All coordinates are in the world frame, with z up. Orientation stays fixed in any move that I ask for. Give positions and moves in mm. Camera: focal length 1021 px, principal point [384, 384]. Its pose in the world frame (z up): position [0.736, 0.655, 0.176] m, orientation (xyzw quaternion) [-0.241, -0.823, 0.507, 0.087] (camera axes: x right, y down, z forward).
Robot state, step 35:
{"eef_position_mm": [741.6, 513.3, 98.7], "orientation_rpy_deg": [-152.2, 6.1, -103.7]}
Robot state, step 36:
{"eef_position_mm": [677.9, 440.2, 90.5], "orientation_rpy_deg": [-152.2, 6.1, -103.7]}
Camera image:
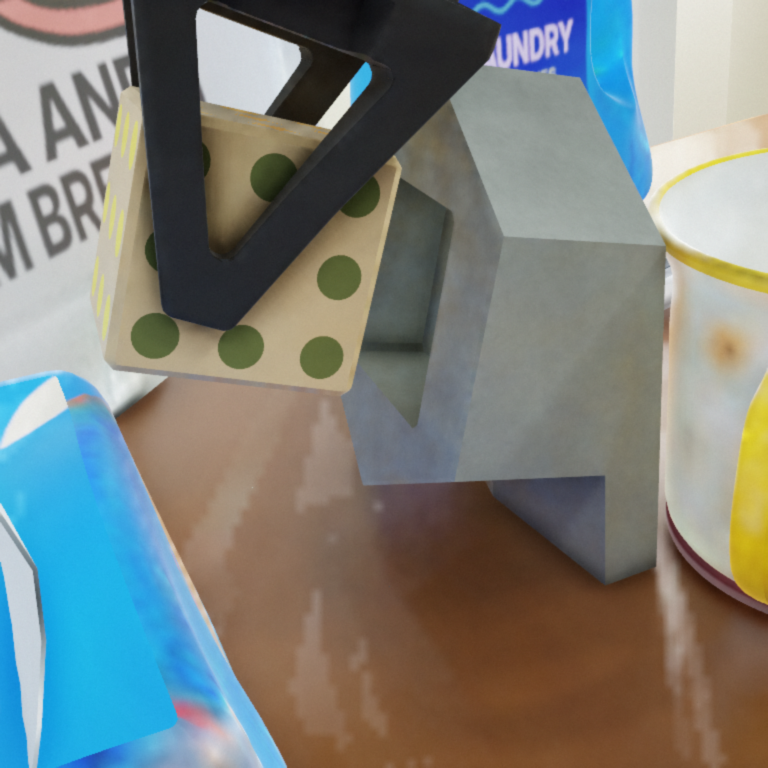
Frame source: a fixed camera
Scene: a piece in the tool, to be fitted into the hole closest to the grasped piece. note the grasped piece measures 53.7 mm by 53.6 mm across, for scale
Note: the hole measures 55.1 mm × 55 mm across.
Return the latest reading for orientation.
[-152.2, 6.1, -103.7]
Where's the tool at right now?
[677.9, 440.2, 90.5]
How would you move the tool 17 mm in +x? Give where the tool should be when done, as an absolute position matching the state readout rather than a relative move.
[694.9, 440.2, 90.5]
